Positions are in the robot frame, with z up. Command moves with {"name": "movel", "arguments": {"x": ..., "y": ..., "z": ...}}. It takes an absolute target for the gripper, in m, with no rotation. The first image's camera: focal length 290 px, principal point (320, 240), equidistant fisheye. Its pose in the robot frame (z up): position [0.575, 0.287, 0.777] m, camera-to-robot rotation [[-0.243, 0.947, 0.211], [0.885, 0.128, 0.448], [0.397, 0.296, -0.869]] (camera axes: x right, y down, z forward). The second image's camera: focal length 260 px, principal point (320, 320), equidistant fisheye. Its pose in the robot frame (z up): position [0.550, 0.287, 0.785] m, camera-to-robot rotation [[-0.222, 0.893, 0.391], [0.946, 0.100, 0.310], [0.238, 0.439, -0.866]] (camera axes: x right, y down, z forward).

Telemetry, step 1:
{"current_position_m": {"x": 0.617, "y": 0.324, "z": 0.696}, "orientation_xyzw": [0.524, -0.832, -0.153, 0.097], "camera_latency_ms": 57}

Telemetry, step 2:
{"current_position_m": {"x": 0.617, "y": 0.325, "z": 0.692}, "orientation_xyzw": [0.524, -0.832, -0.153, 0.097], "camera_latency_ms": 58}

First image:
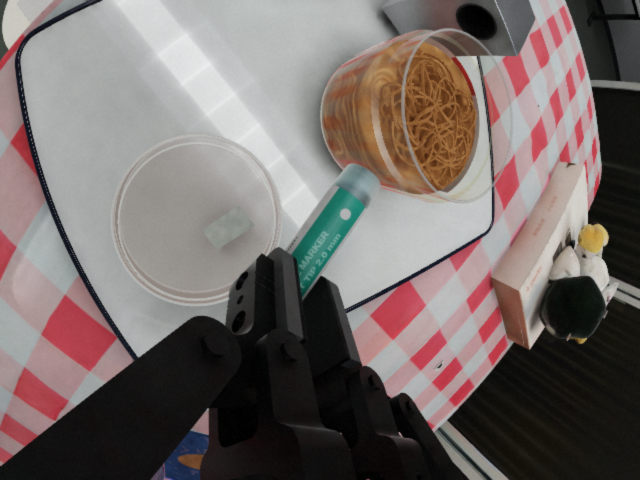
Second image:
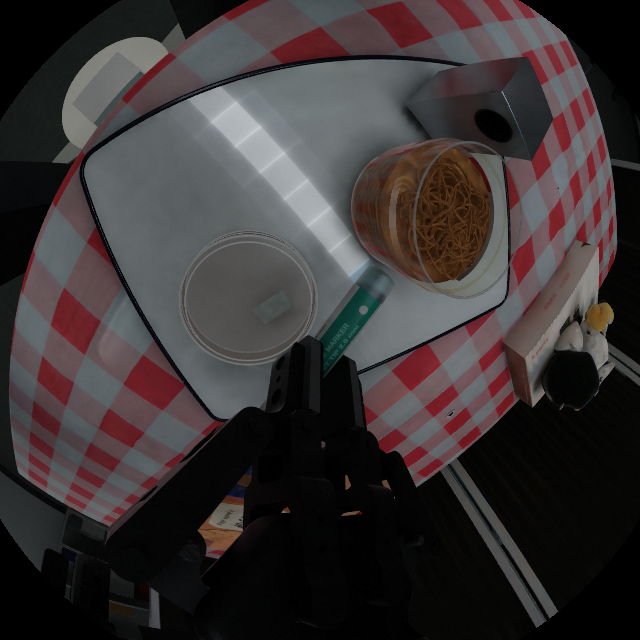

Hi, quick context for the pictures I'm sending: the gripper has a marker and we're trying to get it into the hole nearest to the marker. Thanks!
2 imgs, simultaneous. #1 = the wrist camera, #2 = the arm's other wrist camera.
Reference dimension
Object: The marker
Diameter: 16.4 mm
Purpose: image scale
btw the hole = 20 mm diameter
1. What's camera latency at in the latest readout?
58 ms
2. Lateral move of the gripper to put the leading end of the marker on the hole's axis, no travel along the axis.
{"name": "movel", "arguments": {"x": 0.615, "y": 0.320, "z": 0.700}}
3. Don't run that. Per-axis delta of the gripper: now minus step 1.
{"x": 0.000, "y": 0.001, "z": -0.004}
